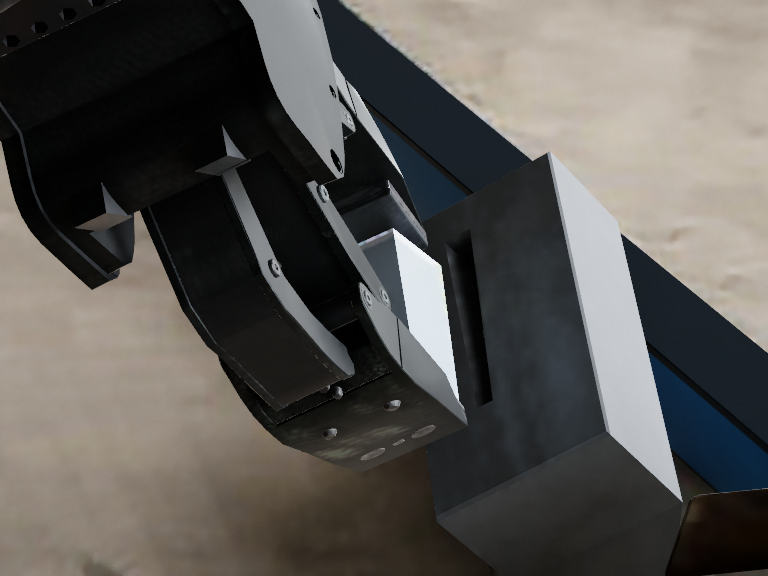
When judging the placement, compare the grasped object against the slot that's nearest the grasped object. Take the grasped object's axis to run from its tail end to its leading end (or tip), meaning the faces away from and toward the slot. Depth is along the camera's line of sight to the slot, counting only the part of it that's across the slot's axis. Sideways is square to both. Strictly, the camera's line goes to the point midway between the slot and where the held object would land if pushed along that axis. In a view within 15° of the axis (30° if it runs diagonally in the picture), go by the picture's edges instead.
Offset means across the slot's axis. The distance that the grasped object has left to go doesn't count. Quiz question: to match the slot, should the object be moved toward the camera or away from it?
Away from it
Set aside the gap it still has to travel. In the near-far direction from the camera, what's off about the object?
It's too near the camera.
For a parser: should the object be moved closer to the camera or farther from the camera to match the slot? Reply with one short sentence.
It should be moved farther from the camera.
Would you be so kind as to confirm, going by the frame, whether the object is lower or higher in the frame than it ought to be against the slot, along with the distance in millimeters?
Lower, 8.2 mm
